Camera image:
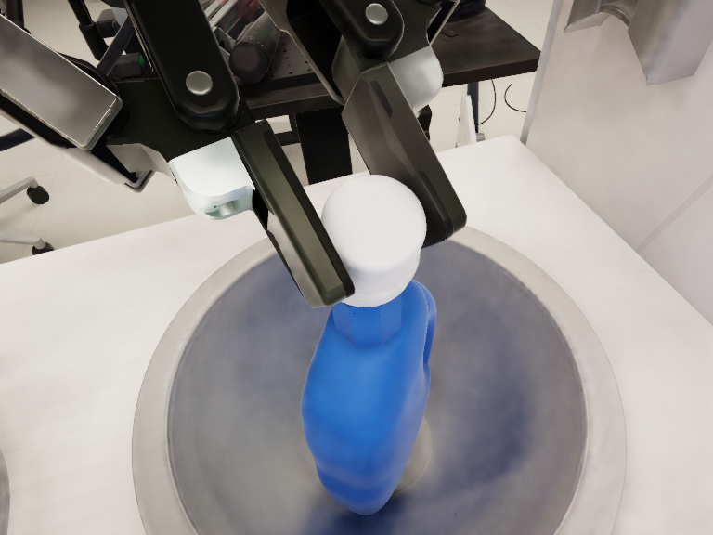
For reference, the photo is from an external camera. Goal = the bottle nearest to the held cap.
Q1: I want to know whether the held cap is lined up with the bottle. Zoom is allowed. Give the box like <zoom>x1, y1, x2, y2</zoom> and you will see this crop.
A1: <zoom>240, 140, 480, 380</zoom>
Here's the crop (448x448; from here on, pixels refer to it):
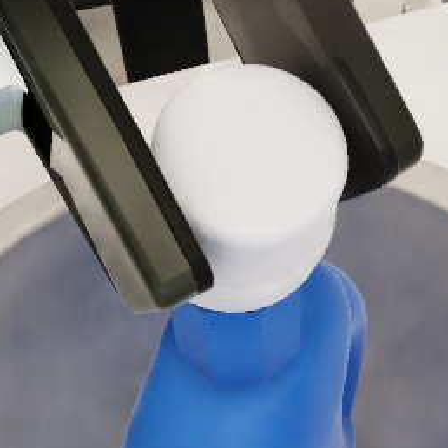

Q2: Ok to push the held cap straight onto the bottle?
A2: No. Swing the held cap's tail end 7° to the left and 23° away from the viewer, pivoting on its leading end. Then guide it straight on.

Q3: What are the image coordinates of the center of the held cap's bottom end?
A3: (230, 219)

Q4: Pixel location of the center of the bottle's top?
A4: (233, 256)

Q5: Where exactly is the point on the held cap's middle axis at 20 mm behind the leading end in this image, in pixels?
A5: (248, 159)

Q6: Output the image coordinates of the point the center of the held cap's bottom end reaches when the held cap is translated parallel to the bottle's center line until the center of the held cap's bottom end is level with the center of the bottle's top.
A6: (233, 255)

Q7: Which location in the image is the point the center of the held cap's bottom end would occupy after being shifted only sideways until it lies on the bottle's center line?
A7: (230, 220)

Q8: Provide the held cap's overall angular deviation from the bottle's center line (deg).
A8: 24°
